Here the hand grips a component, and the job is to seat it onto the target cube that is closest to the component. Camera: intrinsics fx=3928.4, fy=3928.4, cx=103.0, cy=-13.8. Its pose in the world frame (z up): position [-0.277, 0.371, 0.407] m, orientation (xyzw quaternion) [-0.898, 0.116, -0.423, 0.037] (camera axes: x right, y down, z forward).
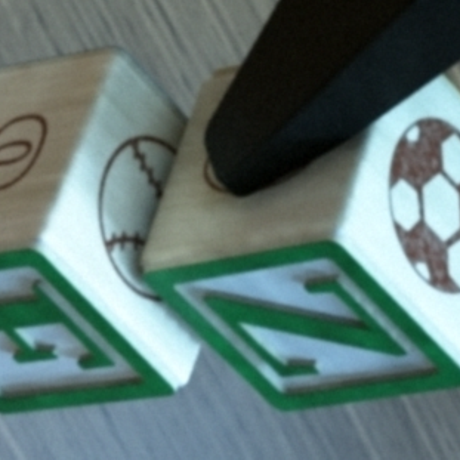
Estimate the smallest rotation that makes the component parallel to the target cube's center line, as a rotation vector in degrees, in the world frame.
[1, -1, 0]
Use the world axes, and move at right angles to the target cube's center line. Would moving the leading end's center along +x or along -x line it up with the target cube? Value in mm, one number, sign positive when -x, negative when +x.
13
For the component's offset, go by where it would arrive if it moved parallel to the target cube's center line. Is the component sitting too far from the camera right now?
Yes
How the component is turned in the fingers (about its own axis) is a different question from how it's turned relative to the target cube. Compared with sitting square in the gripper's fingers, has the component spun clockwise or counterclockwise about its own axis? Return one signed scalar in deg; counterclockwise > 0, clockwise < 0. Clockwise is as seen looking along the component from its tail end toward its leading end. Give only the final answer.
0
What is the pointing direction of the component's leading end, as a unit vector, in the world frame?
[-0.01, -0.02, -1.00]
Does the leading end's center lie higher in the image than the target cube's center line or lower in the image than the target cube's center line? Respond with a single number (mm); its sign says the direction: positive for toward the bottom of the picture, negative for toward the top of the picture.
4
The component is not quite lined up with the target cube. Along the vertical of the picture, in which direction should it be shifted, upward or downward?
Upward
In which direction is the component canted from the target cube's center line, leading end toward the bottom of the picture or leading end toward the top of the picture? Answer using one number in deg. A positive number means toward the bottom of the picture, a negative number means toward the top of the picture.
1
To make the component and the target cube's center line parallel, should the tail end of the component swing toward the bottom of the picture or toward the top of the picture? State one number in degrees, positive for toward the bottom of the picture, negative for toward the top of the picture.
1
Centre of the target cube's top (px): (153, 218)
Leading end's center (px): (240, 242)
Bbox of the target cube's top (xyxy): [36, 39, 263, 397]
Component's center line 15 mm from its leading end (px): (340, 224)
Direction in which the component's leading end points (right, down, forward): [-0.75, 0.18, 0.63]
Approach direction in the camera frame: [-0.75, 0.16, 0.64]
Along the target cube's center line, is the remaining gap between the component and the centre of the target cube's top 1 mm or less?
Yes
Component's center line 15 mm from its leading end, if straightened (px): (340, 226)
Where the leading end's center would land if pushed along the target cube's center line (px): (234, 243)
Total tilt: 1 deg
